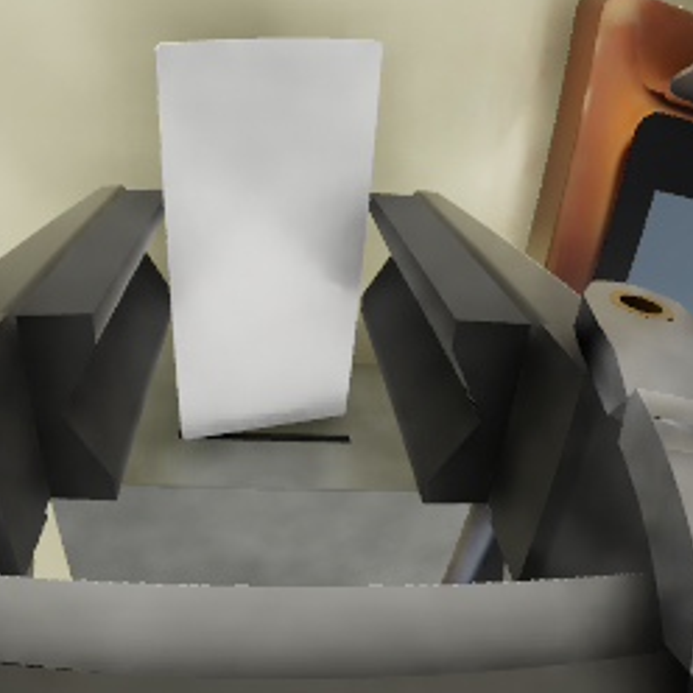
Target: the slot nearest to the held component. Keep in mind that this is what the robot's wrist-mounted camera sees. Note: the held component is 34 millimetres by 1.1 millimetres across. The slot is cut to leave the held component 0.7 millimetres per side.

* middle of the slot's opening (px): (264, 437)
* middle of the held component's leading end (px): (265, 425)
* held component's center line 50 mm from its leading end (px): (270, 188)
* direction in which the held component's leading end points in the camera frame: [-0.01, 0.75, 0.66]
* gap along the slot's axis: 1.9 mm
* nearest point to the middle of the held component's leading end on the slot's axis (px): (264, 429)
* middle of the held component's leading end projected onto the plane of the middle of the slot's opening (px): (264, 432)

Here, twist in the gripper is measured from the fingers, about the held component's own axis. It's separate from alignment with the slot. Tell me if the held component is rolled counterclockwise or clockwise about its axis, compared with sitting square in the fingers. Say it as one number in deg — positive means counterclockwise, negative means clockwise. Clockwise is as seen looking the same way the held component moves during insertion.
14.5

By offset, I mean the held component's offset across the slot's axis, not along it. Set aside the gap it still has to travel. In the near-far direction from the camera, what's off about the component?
It's too far from the camera.

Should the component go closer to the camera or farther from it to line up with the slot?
Closer

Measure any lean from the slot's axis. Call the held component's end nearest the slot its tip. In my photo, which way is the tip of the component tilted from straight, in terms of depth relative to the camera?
Away from the camera

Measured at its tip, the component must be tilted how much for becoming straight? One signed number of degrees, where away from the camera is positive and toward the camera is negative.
-2.3°

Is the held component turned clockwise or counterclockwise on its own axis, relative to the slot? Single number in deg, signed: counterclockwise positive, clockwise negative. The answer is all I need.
13.9

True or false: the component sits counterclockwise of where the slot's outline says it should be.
True.

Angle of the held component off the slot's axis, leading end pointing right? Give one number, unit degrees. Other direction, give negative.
1.5
